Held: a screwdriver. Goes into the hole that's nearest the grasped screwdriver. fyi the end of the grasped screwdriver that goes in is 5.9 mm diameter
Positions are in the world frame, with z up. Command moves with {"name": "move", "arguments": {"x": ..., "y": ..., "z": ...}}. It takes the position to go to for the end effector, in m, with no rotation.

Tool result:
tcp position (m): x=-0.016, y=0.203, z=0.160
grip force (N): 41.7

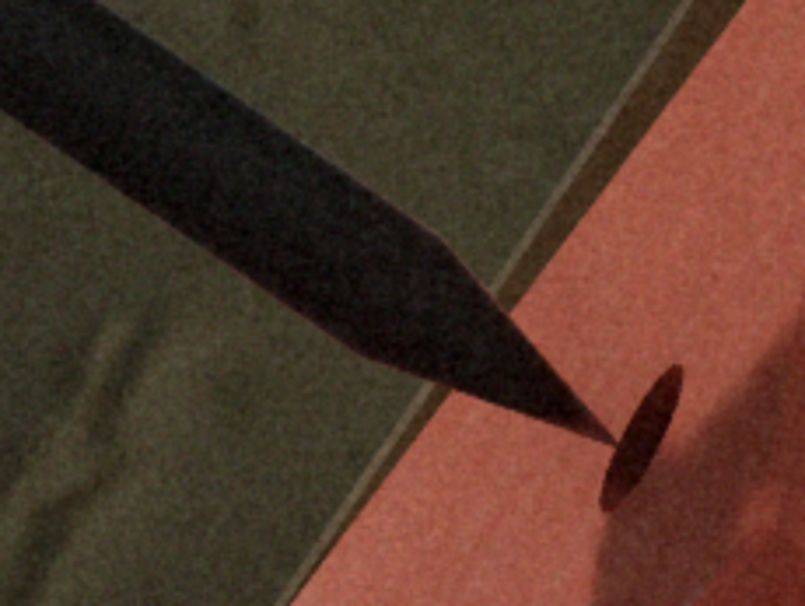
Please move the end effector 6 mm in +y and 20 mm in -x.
{"name": "move", "arguments": {"x": -0.036, "y": 0.209, "z": 0.160}}
